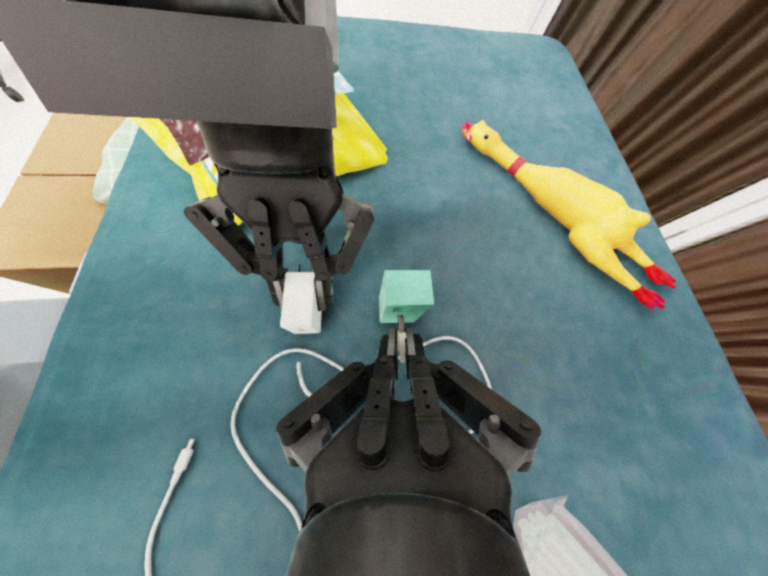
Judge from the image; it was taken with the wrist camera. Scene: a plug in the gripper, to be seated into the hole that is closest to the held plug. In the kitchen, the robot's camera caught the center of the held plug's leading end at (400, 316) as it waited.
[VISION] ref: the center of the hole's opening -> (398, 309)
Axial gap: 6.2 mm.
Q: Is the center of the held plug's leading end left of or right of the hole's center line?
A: Right
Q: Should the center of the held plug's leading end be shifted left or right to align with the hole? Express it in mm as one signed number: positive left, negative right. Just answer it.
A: +2
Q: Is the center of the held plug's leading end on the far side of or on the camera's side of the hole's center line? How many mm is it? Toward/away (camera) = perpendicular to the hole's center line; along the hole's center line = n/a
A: Hard to tell from this view: probably between 7 mm to the camera's side and 9 mm to the far side. I'd look again from closer, or from another side.
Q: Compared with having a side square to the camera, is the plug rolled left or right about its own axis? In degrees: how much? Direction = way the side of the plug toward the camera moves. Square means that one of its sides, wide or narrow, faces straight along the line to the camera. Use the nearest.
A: 5° right
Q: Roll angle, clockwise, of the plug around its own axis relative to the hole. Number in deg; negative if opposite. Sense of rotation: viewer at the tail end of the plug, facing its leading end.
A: -4
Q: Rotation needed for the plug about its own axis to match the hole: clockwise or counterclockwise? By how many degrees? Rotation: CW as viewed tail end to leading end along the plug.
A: 4° clockwise
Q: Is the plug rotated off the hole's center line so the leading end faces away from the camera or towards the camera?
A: Towards
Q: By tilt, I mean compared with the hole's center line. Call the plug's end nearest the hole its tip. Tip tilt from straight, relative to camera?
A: 20° toward the camera.
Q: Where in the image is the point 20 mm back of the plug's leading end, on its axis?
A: (401, 341)
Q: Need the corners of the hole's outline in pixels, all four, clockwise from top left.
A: (394, 307), (404, 306), (401, 311), (391, 311)
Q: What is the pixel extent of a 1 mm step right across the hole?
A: 1.2
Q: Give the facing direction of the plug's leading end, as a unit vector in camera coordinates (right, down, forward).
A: [-0.04, -1.00, -0.03]
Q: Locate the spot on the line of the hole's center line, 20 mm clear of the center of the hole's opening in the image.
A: (399, 334)
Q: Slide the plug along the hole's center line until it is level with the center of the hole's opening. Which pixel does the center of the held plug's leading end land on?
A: (400, 308)
